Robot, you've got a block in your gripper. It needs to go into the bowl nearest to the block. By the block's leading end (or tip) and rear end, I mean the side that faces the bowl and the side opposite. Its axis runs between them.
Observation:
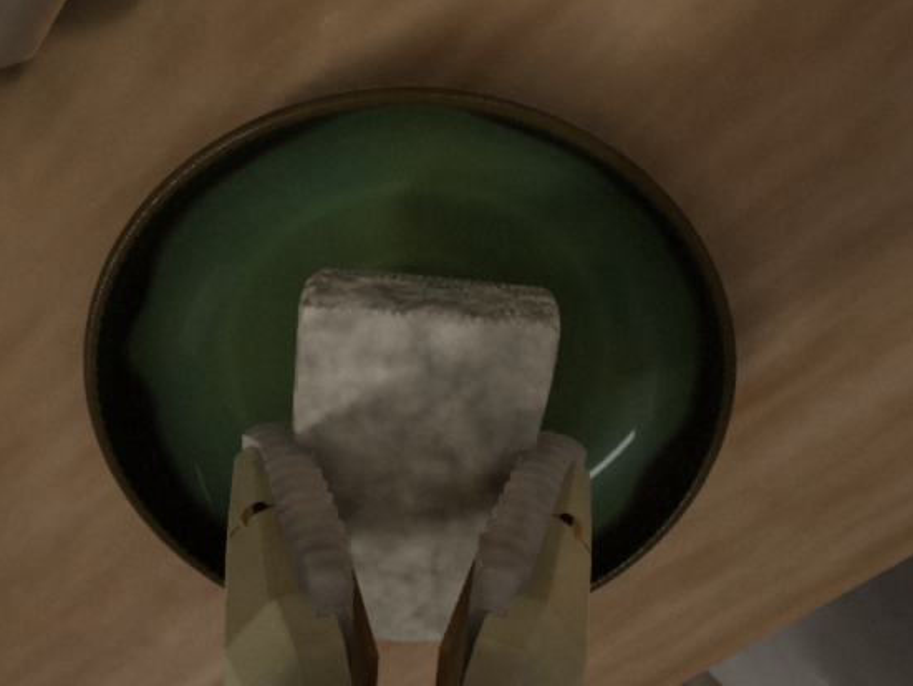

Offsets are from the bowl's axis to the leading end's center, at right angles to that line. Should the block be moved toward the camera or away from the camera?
toward the camera

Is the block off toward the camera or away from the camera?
away from the camera

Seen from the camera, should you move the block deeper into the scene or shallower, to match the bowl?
Shallower

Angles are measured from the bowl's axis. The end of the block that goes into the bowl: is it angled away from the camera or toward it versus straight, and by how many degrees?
Away from the camera, 4°
